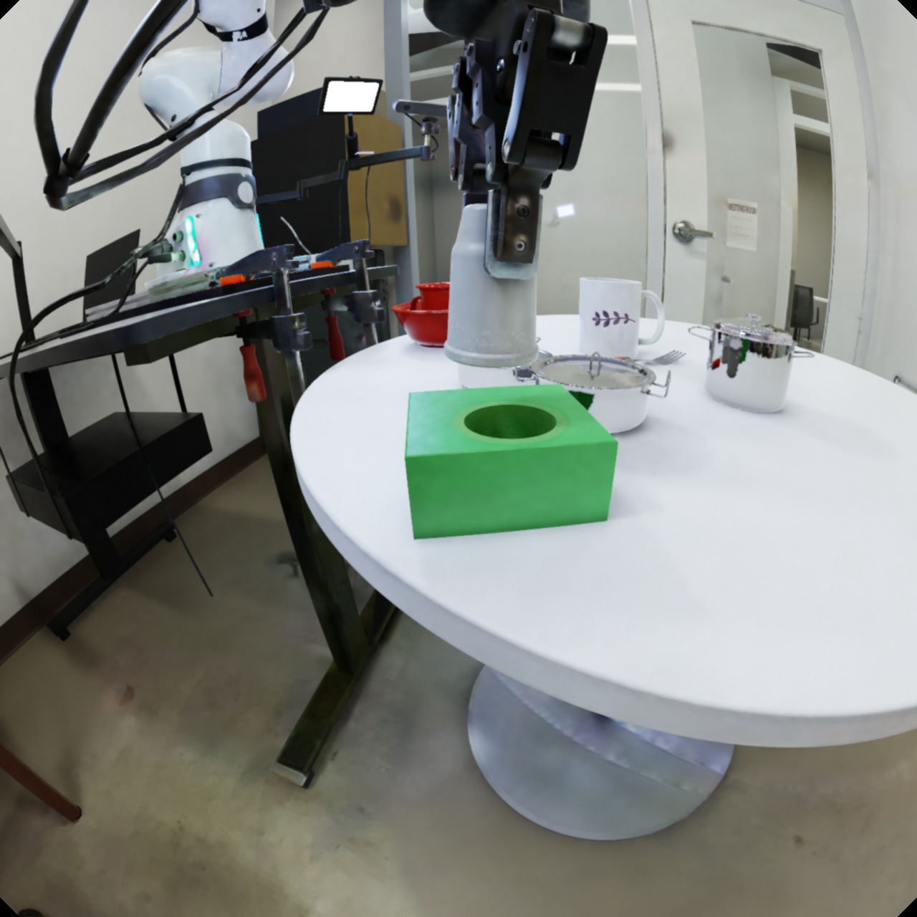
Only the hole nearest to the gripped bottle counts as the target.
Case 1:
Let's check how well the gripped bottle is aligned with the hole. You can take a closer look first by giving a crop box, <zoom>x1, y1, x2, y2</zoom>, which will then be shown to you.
<zoom>350, 260, 610, 520</zoom>
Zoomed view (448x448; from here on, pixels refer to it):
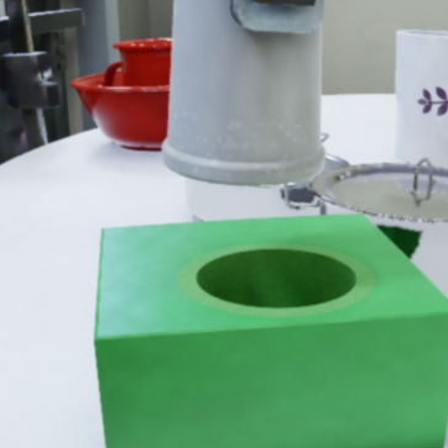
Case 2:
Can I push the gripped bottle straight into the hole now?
Not yet. Swing the gripped bottle's top 3 degrees left and 4 degrees farther from the camera, pivoting on its bottom. Move the gripped bottle 9 mm right and 4 mm closer to the camera. Then push it straight in.
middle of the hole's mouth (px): (276, 275)
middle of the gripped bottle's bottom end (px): (243, 161)
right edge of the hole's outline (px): (356, 276)
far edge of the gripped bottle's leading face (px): (244, 140)
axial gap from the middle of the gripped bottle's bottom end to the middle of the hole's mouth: 33 mm
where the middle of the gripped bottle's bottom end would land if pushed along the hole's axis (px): (245, 270)
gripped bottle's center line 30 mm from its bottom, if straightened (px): (241, 56)
